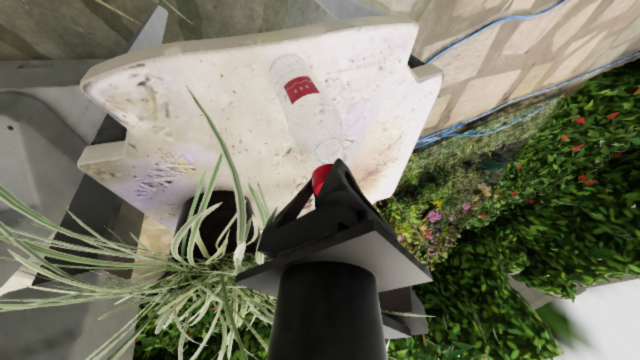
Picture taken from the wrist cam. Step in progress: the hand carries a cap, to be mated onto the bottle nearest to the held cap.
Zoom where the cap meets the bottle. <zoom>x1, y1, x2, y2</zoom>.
<zoom>270, 120, 370, 220</zoom>
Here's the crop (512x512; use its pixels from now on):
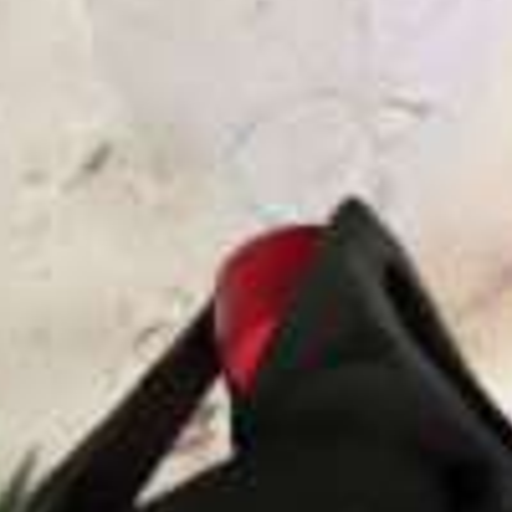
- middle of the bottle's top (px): (332, 211)
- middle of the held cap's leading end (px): (297, 281)
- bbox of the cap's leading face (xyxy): [212, 224, 381, 331]
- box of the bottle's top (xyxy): [270, 161, 393, 257]
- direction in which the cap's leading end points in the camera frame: [-0.11, -0.80, 0.60]
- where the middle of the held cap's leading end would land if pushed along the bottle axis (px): (279, 243)
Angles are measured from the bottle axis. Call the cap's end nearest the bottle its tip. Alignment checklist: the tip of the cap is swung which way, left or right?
right
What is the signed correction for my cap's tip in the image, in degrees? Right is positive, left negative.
-12°
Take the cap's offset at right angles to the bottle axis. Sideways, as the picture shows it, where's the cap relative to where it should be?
Too far left
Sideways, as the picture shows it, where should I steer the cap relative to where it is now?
Further right
